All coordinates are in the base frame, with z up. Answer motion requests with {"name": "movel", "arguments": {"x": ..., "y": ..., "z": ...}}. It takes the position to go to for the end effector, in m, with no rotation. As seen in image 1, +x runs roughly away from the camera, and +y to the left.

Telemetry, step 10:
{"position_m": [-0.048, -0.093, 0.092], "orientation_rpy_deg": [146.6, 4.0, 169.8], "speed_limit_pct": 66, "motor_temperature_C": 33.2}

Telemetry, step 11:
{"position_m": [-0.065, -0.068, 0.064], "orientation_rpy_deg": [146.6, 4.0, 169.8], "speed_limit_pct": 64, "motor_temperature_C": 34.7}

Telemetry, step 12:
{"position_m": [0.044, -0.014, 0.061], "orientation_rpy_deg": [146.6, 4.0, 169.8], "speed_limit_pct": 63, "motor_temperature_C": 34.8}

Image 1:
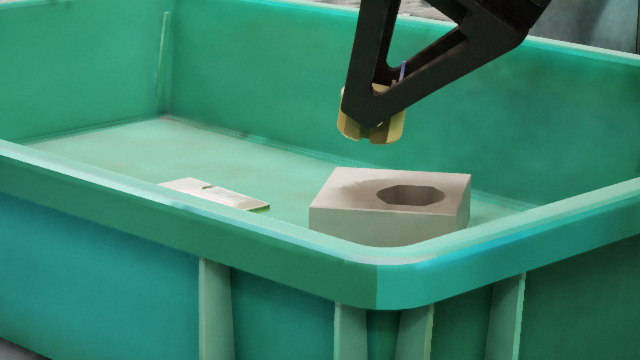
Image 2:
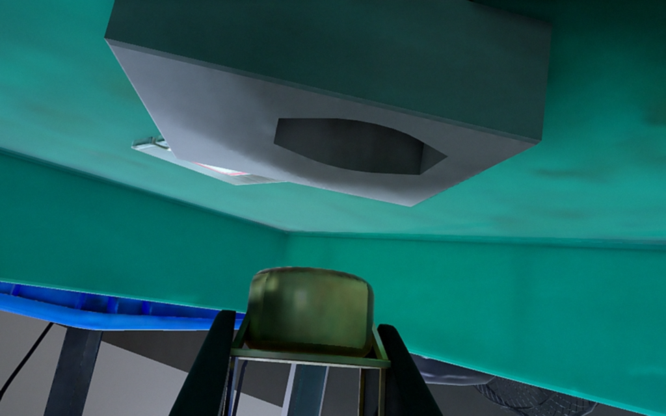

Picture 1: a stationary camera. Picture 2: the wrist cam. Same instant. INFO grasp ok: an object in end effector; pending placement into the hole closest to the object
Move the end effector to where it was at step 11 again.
{"name": "movel", "arguments": {"x": -0.065, "y": -0.068, "z": 0.064}}
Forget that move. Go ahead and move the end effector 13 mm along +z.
{"name": "movel", "arguments": {"x": 0.044, "y": -0.014, "z": 0.074}}
